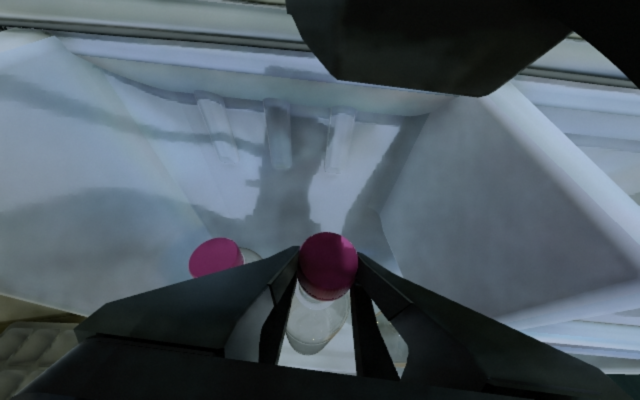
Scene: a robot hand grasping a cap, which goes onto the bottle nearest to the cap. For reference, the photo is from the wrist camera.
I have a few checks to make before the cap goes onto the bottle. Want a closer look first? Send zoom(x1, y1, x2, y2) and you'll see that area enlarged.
zoom(280, 240, 390, 350)
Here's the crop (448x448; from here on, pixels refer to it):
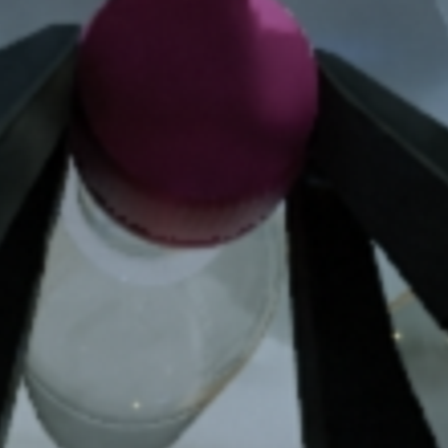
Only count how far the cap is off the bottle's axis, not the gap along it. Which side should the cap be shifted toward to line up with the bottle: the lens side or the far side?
the far side
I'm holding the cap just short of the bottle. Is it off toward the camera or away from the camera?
It's off toward the camera.
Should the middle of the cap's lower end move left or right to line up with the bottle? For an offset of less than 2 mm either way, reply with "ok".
left
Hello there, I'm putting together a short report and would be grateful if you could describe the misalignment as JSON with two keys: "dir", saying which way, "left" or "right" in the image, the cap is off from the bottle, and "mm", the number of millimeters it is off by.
{"dir": "right", "mm": 3.3}
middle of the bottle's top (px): [153, 160]
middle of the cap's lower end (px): [184, 123]
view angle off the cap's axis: 23°
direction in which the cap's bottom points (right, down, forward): [-0.09, 0.67, 0.74]
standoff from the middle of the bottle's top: 28.1 mm
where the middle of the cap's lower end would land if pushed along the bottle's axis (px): [166, 193]
